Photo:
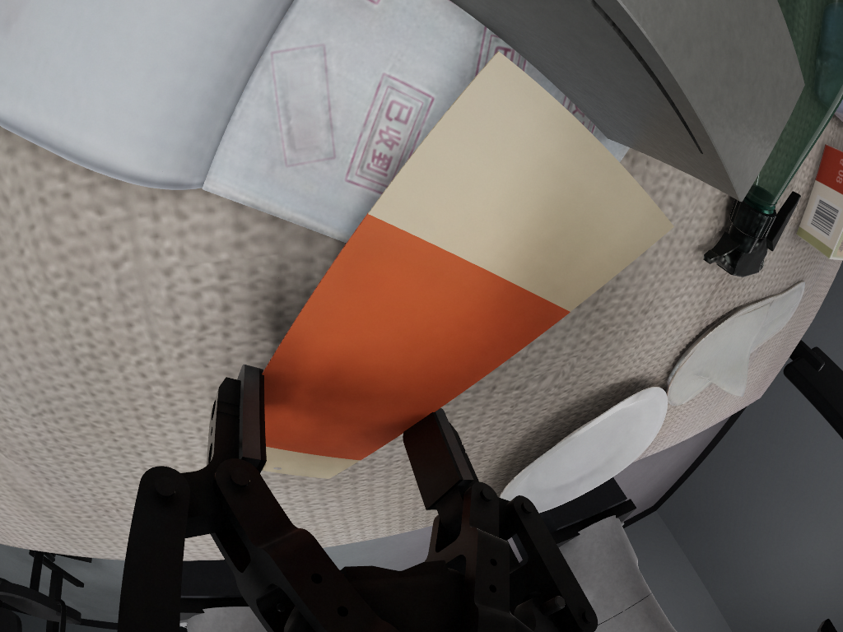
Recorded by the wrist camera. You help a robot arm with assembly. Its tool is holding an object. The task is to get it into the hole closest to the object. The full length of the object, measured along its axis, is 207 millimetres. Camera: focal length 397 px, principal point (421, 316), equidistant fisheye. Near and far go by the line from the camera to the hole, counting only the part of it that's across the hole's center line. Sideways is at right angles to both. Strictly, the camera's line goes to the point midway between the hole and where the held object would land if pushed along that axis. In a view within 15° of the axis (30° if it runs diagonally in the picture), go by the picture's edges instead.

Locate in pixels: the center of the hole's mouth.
(649, 70)

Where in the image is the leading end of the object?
(613, 155)

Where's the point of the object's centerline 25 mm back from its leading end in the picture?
(533, 232)

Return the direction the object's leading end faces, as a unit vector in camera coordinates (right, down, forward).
[0.58, -0.57, -0.59]

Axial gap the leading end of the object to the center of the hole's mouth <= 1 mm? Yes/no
No

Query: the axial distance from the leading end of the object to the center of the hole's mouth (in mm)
25

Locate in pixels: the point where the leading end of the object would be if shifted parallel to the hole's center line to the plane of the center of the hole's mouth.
(668, 71)

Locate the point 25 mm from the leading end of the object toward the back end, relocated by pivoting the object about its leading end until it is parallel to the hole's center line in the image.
(547, 250)

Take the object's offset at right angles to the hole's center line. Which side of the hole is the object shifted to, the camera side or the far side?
The camera side, 6 mm.

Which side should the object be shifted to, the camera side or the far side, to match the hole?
The far side, 6 mm.

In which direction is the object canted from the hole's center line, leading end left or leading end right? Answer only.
Right

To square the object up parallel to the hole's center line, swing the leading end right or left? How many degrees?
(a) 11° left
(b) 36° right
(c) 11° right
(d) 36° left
a

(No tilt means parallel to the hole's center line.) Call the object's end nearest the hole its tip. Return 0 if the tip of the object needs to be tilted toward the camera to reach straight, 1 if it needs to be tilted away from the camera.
1

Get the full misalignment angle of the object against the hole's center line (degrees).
17
